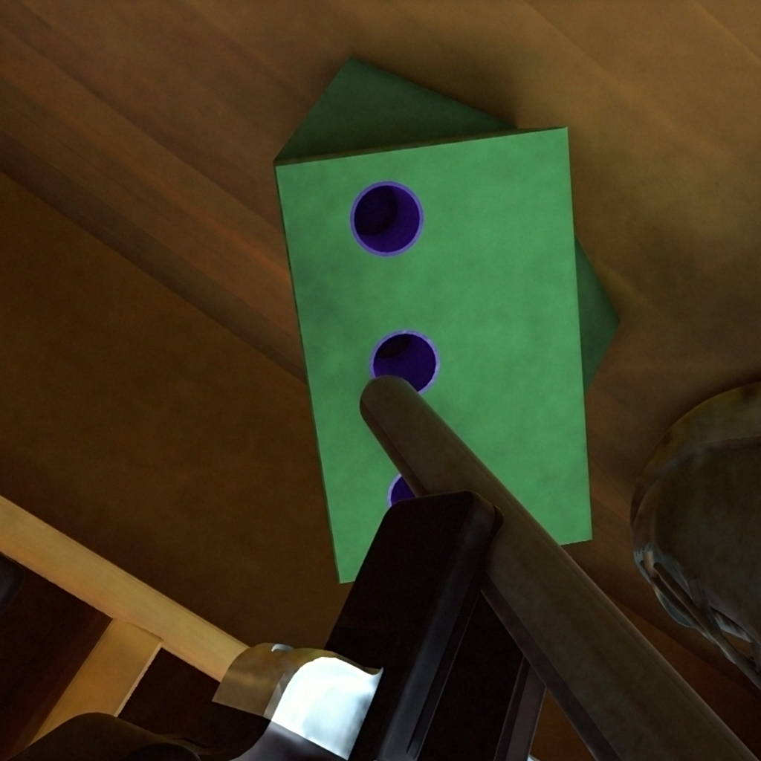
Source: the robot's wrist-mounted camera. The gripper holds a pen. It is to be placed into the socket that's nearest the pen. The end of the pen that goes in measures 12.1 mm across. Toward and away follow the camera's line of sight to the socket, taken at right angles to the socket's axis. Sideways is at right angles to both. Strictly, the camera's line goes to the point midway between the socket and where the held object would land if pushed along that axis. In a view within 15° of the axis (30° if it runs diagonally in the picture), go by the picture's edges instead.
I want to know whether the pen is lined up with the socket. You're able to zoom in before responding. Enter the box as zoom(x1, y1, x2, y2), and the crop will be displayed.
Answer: zoom(200, 230, 470, 500)
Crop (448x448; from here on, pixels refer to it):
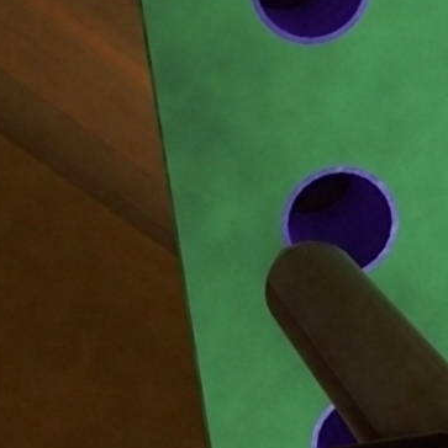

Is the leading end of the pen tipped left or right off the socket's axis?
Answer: Left

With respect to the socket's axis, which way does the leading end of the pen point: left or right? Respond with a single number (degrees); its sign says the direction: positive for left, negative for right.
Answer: +6

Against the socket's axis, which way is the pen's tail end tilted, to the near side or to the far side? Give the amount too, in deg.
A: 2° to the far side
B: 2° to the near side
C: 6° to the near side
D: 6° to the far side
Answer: D

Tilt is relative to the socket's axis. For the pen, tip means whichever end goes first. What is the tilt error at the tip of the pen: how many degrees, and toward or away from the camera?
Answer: 6° toward the camera
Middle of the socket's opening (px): [340, 223]
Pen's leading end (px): [287, 256]
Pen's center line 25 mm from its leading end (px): [341, 323]
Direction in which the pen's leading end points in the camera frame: [-0.26, -0.31, 0.92]
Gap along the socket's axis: 15.9 mm
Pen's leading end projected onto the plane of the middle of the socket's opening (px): [275, 226]
